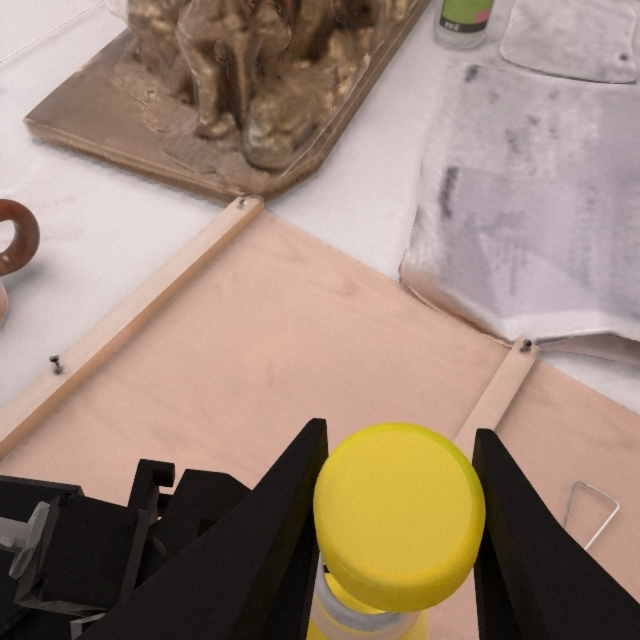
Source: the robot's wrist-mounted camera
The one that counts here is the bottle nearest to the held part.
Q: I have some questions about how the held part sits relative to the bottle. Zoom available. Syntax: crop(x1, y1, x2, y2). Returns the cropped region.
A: crop(290, 350, 580, 640)
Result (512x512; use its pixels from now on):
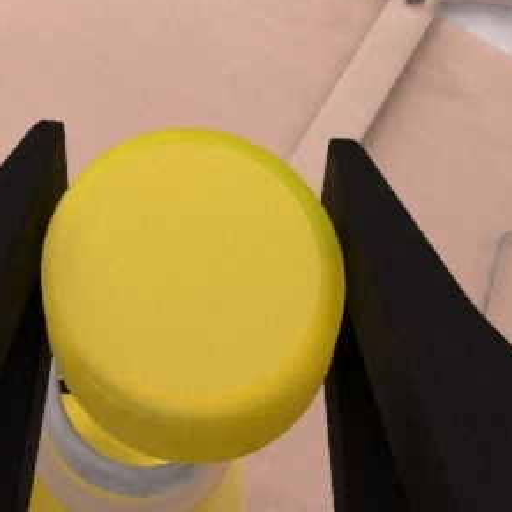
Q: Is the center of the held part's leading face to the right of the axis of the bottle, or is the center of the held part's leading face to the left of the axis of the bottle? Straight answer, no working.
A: right
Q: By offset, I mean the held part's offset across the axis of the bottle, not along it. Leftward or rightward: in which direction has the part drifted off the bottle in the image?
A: Rightward
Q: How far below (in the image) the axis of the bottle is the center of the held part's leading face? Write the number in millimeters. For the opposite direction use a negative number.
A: -0.5
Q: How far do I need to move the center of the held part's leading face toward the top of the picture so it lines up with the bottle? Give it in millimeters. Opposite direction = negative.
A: -0.5
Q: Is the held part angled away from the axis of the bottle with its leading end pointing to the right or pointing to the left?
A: right
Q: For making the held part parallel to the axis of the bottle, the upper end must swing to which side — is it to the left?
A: no
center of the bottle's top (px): [139, 375]
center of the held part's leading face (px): [188, 312]
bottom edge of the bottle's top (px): [143, 482]
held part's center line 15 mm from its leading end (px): [190, 270]
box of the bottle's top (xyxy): [44, 281, 234, 480]
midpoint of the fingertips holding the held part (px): [193, 168]
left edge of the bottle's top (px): [42, 375]
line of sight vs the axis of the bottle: 14 degrees
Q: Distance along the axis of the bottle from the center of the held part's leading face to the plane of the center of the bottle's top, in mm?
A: Unclear when looking along the axis: probably 20 to 37 mm. A look from the side would settle it.
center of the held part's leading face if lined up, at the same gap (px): [164, 316]
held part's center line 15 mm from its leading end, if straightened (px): [208, 269]
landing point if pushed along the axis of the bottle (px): [159, 372]
